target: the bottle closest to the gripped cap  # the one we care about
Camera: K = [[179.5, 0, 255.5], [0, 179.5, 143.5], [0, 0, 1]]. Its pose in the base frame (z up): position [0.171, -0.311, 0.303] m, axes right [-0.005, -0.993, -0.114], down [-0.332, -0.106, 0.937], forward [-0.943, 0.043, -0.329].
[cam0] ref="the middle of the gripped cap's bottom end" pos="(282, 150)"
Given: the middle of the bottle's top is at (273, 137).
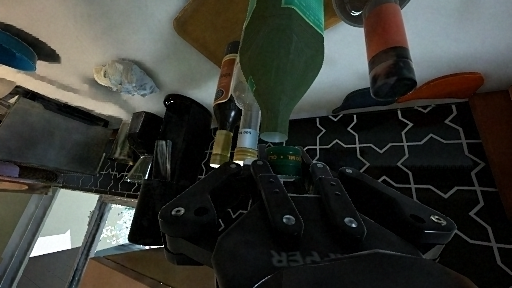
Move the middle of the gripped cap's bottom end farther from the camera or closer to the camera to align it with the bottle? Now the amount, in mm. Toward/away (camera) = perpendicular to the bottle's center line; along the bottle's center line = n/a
Can't tell exactly from this view: somewhere between 1.0 mm closer and 9.0 mm farther. A closer look or another angle would help.

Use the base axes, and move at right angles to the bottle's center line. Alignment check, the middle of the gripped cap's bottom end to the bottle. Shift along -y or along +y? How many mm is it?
+y, 8.7 mm

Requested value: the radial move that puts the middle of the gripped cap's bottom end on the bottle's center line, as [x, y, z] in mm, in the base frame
[-3.1, 8.7, 0.0]

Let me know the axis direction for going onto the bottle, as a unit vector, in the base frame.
[0.00, 0.00, -1.00]

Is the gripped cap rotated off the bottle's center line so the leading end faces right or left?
Left

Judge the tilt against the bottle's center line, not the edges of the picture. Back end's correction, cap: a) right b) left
b

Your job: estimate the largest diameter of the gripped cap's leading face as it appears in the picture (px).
37 px

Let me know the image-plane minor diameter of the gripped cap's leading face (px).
9 px

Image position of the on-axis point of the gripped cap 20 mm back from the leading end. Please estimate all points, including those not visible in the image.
(282, 173)

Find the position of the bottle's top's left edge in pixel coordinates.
(259, 136)

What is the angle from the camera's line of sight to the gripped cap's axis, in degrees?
76°

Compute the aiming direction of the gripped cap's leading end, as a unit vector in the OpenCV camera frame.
[0.04, -0.96, 0.26]

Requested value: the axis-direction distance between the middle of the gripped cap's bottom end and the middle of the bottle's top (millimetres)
12.0 mm

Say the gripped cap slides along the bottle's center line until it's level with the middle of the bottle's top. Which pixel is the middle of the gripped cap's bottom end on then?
(283, 137)
